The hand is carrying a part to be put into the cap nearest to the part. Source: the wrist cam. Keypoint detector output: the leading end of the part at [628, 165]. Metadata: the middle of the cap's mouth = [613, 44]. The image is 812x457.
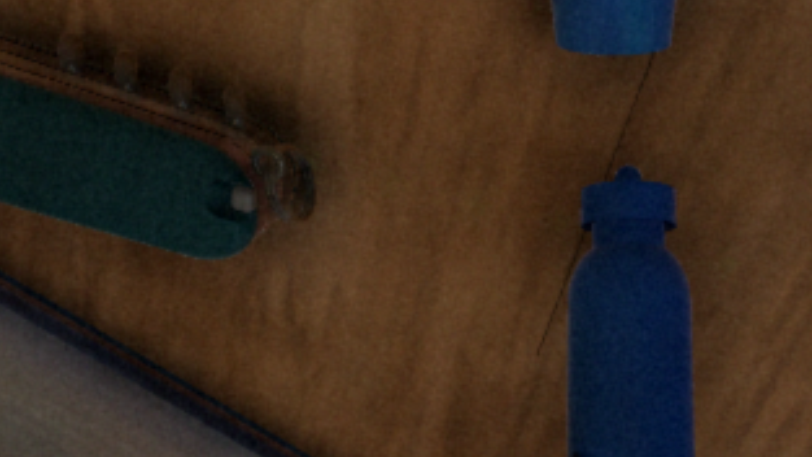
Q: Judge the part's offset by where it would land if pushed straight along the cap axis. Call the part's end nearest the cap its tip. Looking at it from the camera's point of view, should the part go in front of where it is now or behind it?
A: behind

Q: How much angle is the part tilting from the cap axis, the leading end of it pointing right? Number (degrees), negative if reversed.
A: -1
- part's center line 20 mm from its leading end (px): [629, 313]

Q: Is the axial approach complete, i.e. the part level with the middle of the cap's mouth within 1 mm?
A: no
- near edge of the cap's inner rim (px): [613, 54]
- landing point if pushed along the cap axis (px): [628, 54]
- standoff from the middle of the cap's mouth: 14.1 mm

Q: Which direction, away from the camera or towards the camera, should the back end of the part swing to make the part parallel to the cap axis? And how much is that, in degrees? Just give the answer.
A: 32 degrees away

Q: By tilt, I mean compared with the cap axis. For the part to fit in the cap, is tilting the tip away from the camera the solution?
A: No
